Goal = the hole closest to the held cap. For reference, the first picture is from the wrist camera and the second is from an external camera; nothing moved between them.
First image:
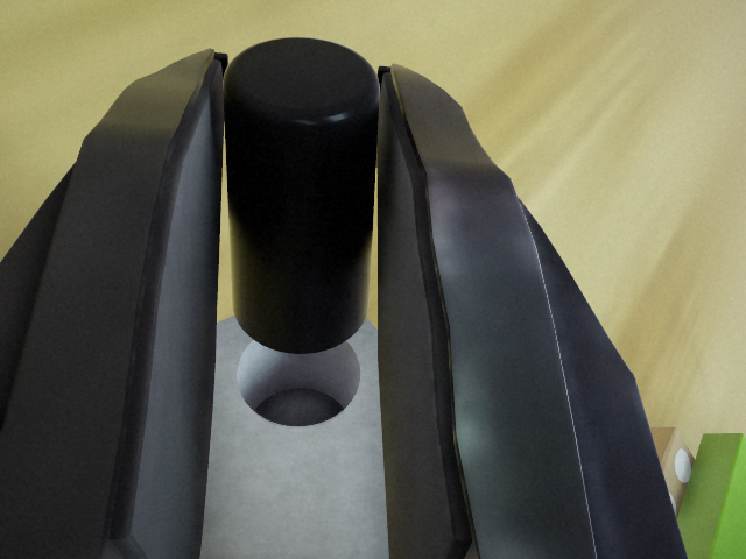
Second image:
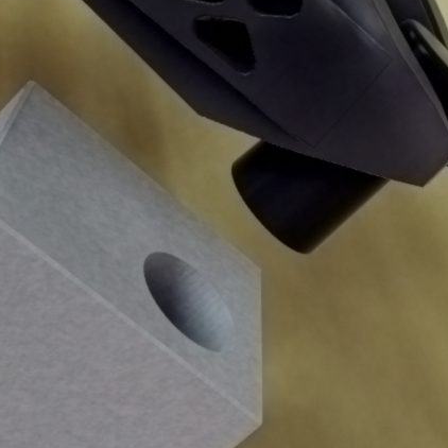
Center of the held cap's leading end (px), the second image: (273, 207)
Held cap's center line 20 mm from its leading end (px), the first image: (301, 168)
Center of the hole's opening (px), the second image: (190, 300)
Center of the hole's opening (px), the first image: (299, 371)
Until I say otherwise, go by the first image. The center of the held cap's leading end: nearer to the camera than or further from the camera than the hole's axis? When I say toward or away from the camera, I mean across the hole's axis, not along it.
Nearer
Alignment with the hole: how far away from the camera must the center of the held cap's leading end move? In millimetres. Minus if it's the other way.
2
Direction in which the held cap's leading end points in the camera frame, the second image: [-0.71, 0.63, 0.30]
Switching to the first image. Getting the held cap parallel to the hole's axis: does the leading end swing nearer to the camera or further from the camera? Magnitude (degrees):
1° further
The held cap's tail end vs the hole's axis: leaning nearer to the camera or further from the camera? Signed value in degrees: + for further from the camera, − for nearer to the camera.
1
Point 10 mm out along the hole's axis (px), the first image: (299, 329)
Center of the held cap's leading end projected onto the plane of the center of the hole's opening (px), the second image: (181, 290)
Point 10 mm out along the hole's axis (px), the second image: (240, 256)
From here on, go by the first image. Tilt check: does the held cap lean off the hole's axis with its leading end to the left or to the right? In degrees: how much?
0°
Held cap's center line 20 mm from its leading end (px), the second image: (383, 111)
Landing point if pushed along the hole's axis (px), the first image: (301, 383)
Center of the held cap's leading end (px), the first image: (301, 300)
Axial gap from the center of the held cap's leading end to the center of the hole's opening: 18 mm
